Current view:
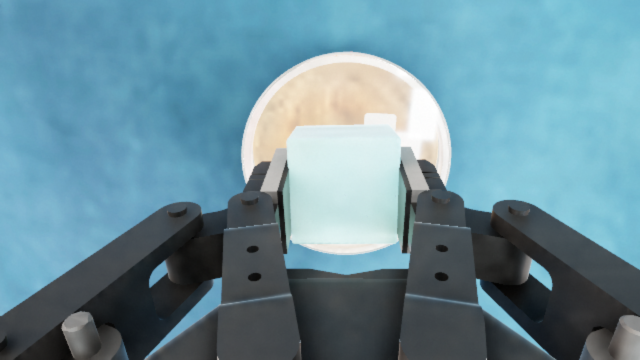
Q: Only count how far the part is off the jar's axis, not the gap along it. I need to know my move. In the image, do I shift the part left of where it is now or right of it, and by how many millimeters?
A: Right of it, 0.9 mm

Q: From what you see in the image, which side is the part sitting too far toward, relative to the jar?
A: The left

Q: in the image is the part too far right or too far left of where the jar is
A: too far left

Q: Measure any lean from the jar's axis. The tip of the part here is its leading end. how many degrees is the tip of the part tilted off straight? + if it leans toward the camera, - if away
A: -4°
